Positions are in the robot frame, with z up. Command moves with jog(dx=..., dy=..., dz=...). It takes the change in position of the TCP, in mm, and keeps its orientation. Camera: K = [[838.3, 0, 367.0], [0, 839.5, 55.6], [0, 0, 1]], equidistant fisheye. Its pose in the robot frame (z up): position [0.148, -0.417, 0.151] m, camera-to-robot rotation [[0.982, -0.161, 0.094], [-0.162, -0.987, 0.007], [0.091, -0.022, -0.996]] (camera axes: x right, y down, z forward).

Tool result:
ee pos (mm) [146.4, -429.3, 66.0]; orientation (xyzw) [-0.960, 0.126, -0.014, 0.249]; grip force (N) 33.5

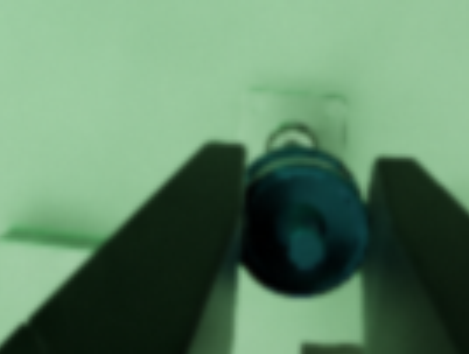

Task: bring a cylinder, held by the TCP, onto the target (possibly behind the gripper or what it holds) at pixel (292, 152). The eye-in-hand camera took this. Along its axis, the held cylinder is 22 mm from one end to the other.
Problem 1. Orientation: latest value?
[-0.960, 0.126, -0.014, 0.249]

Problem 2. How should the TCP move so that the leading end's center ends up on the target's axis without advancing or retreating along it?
jog(dx=0.1, dy=3.2, dz=0.0)
